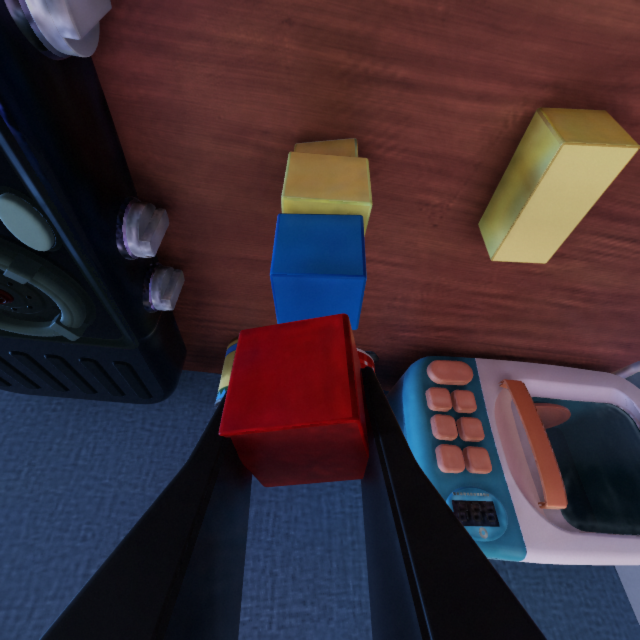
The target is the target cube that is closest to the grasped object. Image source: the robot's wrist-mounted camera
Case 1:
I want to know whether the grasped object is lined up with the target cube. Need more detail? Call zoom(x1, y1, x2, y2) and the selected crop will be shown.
zoom(160, 240, 470, 550)
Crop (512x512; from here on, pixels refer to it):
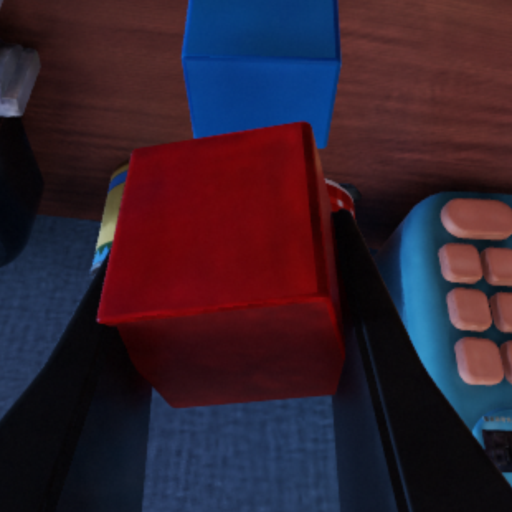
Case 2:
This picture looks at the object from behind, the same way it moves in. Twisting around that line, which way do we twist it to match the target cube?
Clockwise.
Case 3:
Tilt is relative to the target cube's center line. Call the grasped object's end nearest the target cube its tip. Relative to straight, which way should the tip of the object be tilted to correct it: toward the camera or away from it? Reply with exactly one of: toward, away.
toward
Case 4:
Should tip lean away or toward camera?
toward
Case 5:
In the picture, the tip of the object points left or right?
left
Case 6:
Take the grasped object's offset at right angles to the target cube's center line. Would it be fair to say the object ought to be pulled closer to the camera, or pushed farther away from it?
pushed
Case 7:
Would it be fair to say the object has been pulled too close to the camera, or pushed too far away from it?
pulled
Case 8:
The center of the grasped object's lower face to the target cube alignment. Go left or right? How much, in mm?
Right, 2.7 mm
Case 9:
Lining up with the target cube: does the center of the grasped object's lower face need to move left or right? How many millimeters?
Right, 2.7 mm
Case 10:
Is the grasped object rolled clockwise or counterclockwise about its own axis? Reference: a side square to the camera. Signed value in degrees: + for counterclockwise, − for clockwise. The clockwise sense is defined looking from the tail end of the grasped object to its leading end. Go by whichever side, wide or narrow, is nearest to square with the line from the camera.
15.7
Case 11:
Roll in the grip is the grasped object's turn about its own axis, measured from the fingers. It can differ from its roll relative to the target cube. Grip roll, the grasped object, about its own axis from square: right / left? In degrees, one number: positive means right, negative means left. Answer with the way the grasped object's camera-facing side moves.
-12.7
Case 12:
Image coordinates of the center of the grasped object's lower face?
[240, 192]
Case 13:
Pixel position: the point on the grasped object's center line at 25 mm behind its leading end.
[236, 331]
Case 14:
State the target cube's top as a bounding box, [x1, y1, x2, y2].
[178, 56, 344, 151]
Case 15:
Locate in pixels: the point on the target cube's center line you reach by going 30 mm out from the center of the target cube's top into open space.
[253, 251]
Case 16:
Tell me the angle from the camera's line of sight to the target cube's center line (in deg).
52.7°
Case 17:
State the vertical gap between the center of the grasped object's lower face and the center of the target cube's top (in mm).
20.7 mm
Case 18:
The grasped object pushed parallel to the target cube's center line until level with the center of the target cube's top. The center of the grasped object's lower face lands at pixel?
[247, 98]
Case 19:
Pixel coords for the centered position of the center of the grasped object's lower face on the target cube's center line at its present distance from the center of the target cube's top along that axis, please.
[256, 201]
